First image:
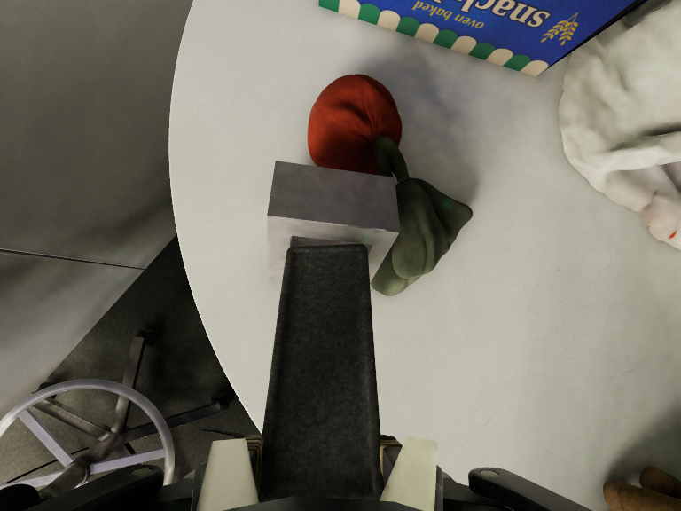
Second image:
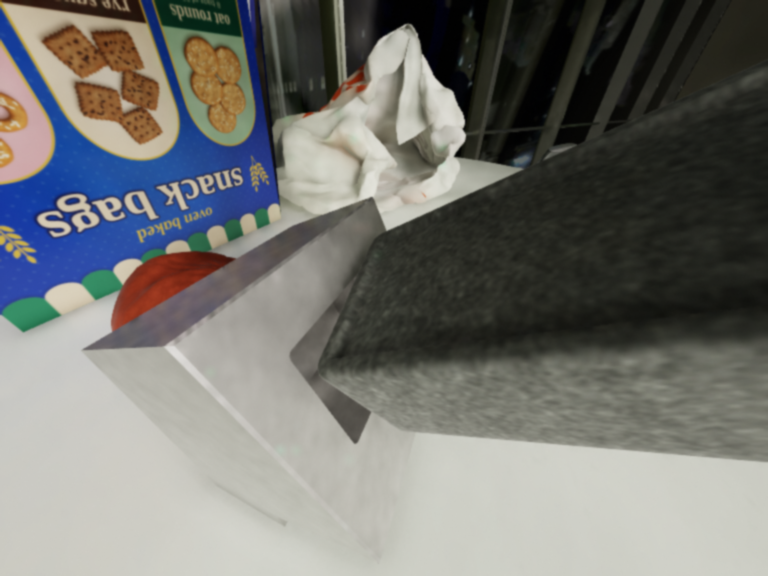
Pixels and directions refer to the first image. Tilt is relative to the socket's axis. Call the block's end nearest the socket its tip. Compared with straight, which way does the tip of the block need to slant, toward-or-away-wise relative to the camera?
Toward the camera
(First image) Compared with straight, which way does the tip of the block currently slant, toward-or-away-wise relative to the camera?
Away from the camera
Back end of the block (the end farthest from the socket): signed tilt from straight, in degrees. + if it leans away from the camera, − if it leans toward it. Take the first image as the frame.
-8°
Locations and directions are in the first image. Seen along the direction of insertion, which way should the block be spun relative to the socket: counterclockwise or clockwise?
It should be spun clockwise.
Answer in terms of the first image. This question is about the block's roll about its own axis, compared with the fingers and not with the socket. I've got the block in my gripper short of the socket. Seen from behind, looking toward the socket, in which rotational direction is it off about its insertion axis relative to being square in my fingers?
Counter-clockwise
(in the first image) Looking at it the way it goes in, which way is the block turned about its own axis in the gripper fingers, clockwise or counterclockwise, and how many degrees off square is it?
6° counterclockwise
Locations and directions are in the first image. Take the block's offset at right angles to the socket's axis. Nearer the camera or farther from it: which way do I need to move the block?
Farther from it.
